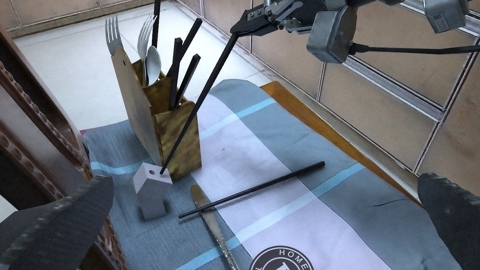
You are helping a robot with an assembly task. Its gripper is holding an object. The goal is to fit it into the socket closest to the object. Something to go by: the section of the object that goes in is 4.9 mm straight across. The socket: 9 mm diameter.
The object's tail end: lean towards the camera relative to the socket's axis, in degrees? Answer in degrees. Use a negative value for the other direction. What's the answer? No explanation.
-10.6
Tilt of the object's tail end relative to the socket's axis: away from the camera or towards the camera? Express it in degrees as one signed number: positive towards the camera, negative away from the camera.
-10.6
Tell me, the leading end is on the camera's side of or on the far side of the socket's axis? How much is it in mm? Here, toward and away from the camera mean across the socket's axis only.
Unclear from this view: probably between 5 mm to the camera's side and 6 mm to the far side. A closer look or another angle would help.
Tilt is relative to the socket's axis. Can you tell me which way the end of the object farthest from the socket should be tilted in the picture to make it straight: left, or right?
Right
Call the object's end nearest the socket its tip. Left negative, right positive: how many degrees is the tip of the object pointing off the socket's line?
5.4°
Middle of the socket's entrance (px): (152,172)
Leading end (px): (160,174)
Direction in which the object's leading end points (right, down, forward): [-0.49, 0.86, 0.17]
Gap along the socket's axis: 4 mm
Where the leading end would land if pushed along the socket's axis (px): (159,176)
